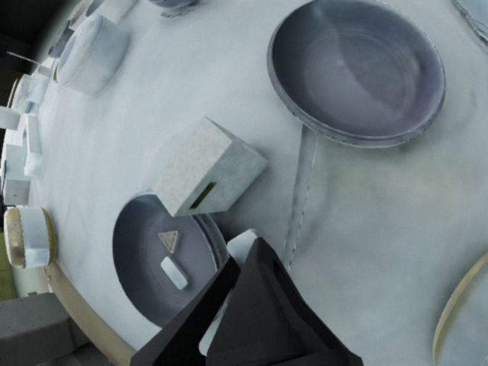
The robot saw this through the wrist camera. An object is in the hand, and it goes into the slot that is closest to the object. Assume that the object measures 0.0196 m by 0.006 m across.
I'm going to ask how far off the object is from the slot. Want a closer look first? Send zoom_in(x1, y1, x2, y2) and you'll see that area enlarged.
zoom_in(160, 150, 270, 260)
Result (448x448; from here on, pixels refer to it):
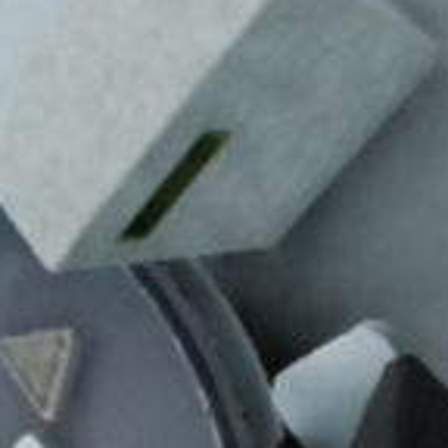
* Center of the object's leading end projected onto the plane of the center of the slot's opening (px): (168, 175)

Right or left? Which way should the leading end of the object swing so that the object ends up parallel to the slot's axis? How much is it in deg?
11° left

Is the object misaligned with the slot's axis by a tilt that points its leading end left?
No

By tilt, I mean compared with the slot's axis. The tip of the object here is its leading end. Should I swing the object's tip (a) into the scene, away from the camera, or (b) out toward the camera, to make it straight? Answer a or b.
a
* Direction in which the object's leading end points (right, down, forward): [-0.53, -0.83, 0.16]
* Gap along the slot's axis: 34 mm

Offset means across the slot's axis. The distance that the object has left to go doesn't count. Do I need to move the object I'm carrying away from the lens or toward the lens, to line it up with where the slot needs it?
I need to move it away from the lens.

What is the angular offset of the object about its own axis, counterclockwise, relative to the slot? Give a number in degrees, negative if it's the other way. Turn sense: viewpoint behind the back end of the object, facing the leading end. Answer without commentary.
1
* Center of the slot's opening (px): (173, 187)
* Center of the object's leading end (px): (322, 347)
